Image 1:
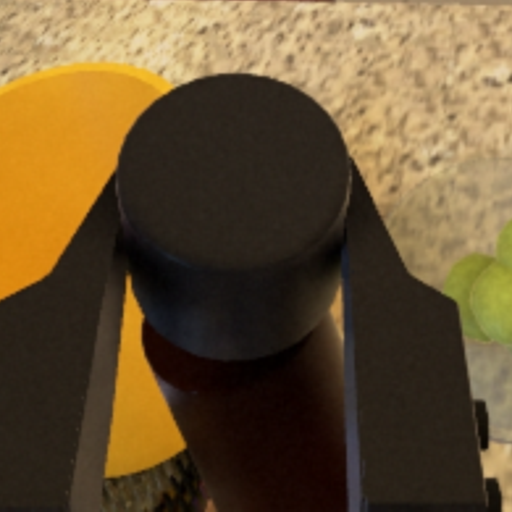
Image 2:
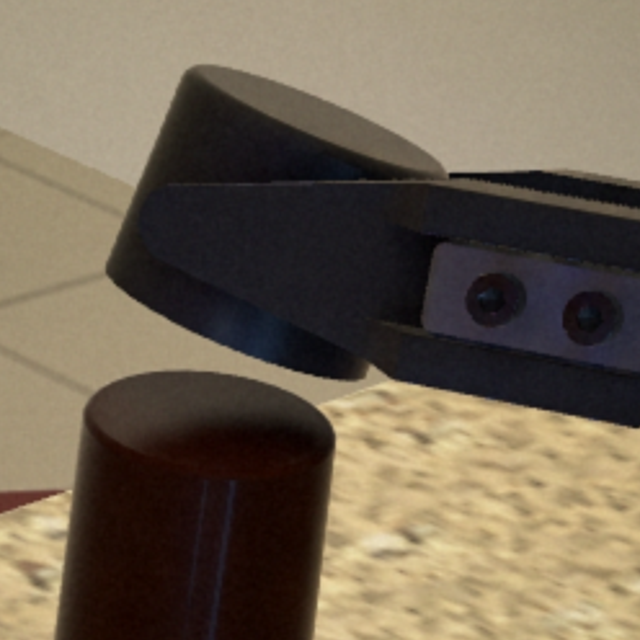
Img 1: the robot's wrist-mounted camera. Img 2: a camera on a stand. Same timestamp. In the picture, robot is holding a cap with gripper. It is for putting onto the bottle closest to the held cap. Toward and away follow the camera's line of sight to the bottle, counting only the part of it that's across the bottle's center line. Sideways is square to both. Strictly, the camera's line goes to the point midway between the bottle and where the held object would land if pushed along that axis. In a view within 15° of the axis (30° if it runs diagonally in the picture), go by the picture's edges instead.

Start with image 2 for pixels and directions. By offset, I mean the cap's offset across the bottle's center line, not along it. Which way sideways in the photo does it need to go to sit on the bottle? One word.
left

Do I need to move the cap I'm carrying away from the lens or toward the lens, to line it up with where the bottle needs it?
I need to move it toward the lens.

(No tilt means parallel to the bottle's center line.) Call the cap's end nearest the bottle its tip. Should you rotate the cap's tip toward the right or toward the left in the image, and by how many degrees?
Toward the right, 15°

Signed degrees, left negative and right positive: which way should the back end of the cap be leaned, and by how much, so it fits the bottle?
-15°

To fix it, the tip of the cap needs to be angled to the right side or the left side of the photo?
It needs to be angled to the right side.

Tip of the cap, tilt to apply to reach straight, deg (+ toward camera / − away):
-10°
